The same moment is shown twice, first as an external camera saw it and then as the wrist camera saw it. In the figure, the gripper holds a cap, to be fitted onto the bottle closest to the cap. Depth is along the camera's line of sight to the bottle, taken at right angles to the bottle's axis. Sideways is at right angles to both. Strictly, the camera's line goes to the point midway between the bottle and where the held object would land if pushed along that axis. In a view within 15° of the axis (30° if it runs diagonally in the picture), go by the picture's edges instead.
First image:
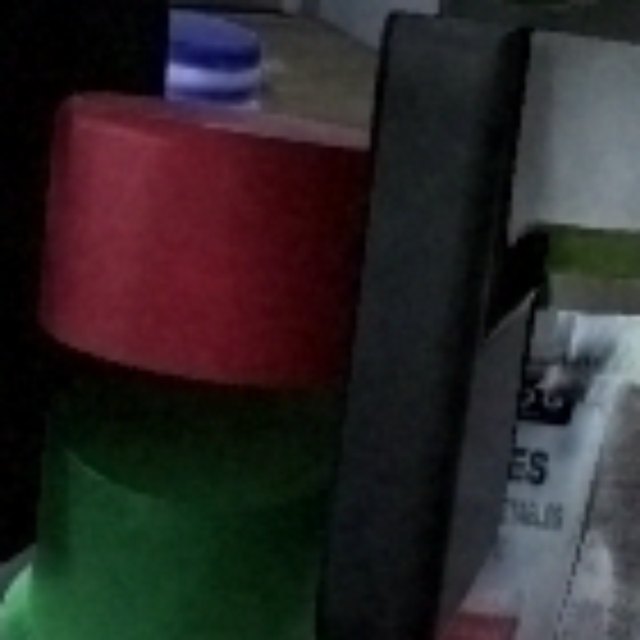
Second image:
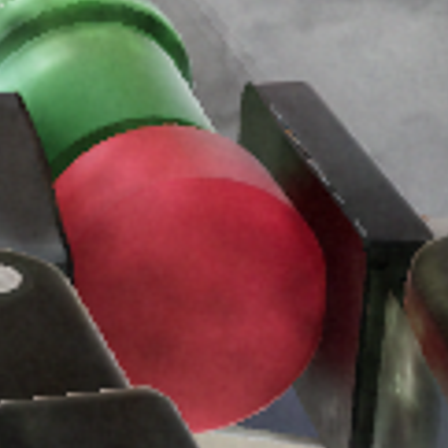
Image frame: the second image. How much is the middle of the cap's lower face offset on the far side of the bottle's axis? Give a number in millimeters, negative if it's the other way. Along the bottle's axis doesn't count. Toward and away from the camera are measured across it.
-0.1
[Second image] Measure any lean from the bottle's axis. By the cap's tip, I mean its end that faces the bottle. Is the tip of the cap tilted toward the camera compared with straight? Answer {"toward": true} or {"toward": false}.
{"toward": false}
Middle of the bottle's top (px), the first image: (214, 413)
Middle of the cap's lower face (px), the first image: (233, 334)
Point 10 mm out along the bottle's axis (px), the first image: (234, 282)
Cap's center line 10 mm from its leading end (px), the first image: (252, 184)
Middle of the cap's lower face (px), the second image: (157, 246)
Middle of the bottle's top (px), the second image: (132, 210)
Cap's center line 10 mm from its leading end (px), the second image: (184, 294)
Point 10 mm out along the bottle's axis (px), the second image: (167, 275)
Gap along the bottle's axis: 6.2 mm
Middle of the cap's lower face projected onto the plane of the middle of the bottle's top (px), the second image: (135, 207)
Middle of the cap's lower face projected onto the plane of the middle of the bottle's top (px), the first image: (221, 413)
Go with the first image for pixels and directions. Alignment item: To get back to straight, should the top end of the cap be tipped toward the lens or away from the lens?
The top end should be tipped 14.3° toward the lens.
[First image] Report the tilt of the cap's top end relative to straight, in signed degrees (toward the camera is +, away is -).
-14.3°
